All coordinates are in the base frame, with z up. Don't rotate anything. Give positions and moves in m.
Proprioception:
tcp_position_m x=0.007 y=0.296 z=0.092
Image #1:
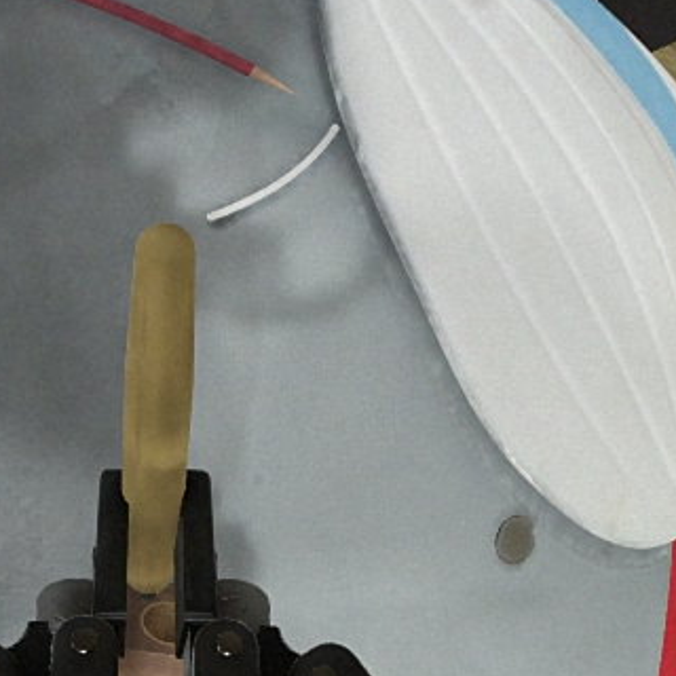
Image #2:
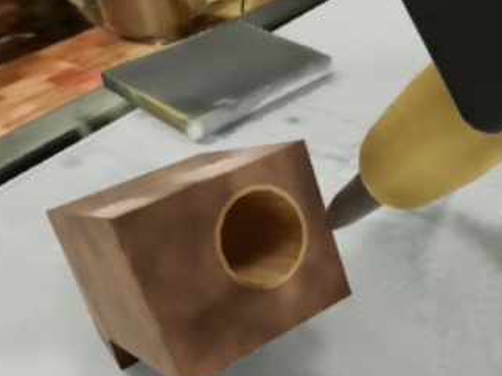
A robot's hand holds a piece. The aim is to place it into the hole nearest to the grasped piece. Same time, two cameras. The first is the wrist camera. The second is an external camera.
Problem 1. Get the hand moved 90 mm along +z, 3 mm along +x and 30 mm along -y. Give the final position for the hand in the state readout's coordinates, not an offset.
x=0.010 y=0.266 z=0.182
